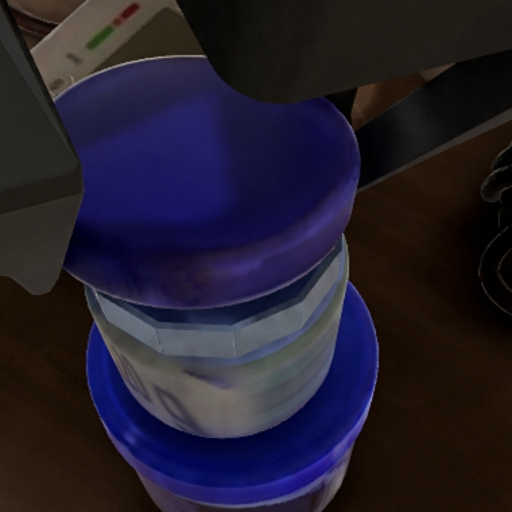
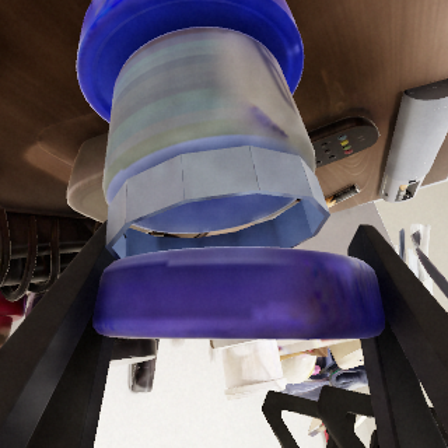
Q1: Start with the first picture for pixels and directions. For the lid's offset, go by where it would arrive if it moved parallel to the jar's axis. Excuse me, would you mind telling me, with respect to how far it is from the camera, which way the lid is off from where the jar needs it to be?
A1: Too near the camera

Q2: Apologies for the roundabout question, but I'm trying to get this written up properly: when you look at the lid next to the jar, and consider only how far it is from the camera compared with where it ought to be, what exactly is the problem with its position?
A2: It's too close to the camera

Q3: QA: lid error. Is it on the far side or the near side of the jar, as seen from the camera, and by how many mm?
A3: Near side, 1.1 mm

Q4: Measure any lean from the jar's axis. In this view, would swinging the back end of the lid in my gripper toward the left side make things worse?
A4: No

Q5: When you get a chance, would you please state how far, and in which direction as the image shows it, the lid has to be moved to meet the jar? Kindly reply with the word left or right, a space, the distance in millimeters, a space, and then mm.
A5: right 3.0 mm

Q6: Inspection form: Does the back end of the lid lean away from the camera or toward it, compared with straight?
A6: The back end leans 10° away from the camera.
